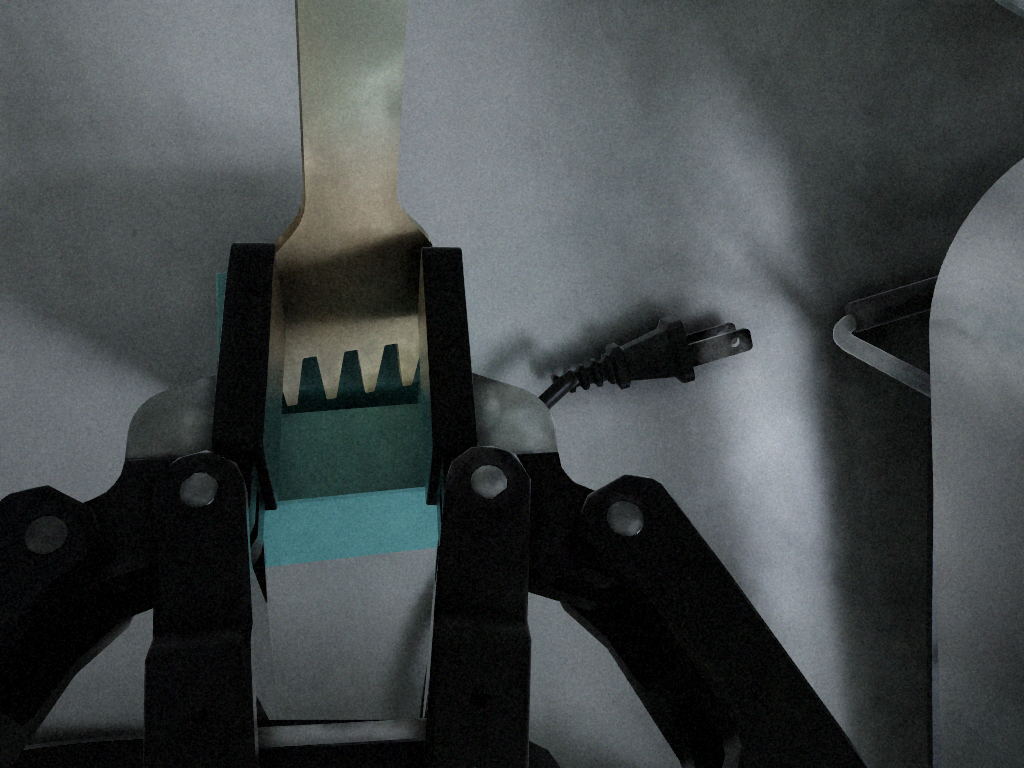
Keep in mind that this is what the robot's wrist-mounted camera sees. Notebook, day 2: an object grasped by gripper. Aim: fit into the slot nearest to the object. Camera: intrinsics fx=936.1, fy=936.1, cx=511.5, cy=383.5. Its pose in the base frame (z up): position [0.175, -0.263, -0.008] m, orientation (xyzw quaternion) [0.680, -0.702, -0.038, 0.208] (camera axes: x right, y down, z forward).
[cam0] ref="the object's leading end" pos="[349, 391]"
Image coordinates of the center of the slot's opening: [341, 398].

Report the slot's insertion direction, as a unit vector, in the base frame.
[-0.86, 0.00, -0.52]

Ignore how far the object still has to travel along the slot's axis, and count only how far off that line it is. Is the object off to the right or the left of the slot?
It's off to the right.

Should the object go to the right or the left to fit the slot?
It should go to the left.

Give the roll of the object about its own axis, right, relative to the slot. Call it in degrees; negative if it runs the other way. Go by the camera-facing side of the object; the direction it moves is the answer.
6.6

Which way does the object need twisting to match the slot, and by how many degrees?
Clockwise, 6.6°

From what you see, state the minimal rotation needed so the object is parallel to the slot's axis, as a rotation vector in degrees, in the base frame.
[0, 2, 0]

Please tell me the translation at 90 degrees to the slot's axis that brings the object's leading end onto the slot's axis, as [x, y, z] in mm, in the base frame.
[-0.7, 1.8, 1.2]

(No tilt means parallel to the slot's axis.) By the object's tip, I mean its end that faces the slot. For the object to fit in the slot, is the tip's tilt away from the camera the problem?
Yes

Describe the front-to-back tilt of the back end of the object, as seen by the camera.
Leaning toward the camera

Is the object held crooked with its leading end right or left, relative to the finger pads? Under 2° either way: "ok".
ok

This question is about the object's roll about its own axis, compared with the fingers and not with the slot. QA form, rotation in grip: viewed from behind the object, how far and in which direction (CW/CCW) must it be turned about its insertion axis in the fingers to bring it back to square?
12.5° CW

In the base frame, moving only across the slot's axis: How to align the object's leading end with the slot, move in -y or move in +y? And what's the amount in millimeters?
1.8 mm +y

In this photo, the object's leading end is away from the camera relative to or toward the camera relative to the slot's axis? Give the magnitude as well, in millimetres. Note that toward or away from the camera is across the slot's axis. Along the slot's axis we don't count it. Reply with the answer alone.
1.6 mm away

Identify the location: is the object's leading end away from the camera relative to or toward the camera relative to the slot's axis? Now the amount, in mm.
1.6 mm away

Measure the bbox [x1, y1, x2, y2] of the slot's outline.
[257, 381, 423, 416]

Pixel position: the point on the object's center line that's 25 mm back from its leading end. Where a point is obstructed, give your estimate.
[349, 307]

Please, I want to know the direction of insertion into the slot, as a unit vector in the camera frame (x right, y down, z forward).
[-0.14, 0.63, 0.77]

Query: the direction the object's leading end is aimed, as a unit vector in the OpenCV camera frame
[-0.14, 0.60, 0.79]

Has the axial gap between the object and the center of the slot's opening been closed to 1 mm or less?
Yes

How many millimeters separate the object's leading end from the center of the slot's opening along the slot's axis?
0.3 mm

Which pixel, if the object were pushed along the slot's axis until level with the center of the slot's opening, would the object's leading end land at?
[349, 392]

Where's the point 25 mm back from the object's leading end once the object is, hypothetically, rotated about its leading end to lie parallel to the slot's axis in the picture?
[350, 303]
